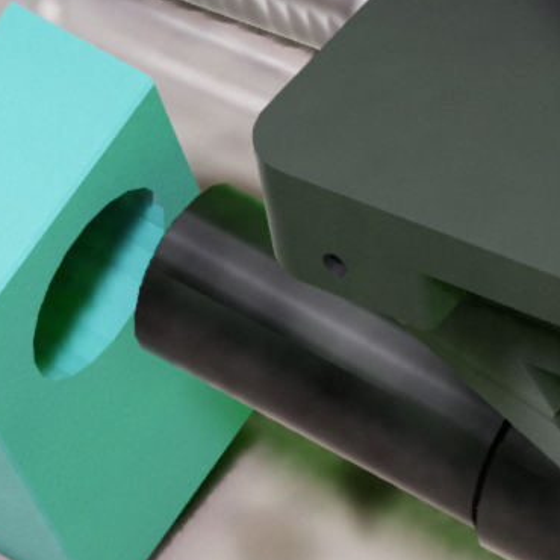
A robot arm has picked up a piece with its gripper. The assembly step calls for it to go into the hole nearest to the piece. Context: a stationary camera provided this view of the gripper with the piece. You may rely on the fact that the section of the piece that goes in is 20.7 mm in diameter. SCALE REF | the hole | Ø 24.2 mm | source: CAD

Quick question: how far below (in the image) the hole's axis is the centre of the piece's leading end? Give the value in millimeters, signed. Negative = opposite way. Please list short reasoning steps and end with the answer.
Leading end at (183, 264), hole at (99, 284)
Gap along the axis ≈ 8.8 mm
Pushed straight in, it lands at (120, 229)
Its miss has a component of 58.3 px toward the top of the picture
Scale that way ≈ 8.86 px/mm
Offset = 58.3 / 8.86 = 6.6 mm
Answer: -6.6
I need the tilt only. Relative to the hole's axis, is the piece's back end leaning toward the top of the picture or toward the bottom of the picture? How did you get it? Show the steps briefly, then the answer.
Leading end at (183, 264)
30 mm back along its center line: (408, 383)
If it were straight, that would be at (404, 389)
The difference has a component of 7.2 px toward the top of the picture
At about 9.2 px/mm, that's 7.2 / 9.2 = 0.8 mm
Its back end leans asin(0.8 / 30) = 2° that way, so its leading end points toward the bottom of the picture
Answer: Up
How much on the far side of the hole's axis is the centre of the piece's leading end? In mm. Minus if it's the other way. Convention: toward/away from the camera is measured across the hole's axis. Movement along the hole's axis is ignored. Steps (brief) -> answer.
Leading end at (183, 264), hole at (99, 284)
Gap along the axis ≈ 8.8 mm
Pushed straight in, it lands at (120, 229)
Its miss has a component of 8.7 px nearer to the camera
Scale that way ≈ 3.61 px/mm
Offset = 8.7 / 3.61 = 2.4 mm
Answer: -2.4
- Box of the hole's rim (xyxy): [33, 188, 164, 379]
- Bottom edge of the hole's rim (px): (46, 378)
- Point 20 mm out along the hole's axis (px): (242, 366)
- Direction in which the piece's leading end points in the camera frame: [-0.81, -0.44, 0.39]
